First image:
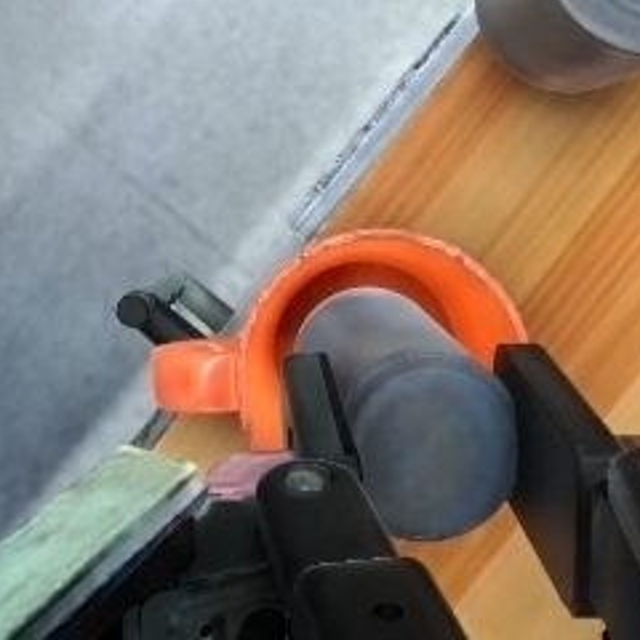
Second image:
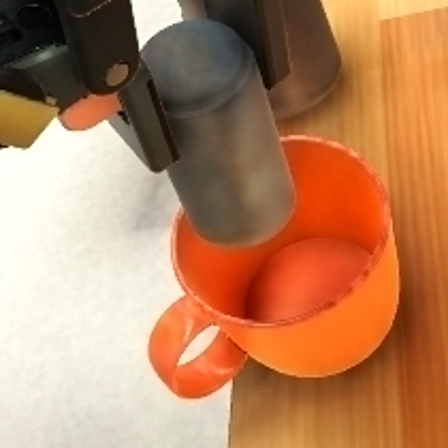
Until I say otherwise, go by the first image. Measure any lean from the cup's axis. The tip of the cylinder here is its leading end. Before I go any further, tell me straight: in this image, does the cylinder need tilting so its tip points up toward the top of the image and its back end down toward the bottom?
No
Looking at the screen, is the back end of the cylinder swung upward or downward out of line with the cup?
downward
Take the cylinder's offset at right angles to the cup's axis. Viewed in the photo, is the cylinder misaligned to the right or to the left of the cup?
Left
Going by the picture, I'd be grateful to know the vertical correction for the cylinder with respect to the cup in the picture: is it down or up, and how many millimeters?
Down, 5 mm
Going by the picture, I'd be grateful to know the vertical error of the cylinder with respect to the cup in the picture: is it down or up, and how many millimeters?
Up, 5 mm
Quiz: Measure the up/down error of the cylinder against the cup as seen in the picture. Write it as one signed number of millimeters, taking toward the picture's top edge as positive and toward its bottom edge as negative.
+5 mm
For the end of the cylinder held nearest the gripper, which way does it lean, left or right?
right
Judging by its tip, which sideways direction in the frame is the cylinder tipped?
Left
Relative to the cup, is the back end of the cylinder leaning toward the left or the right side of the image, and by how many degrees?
Toward the right side, 3.8 degrees
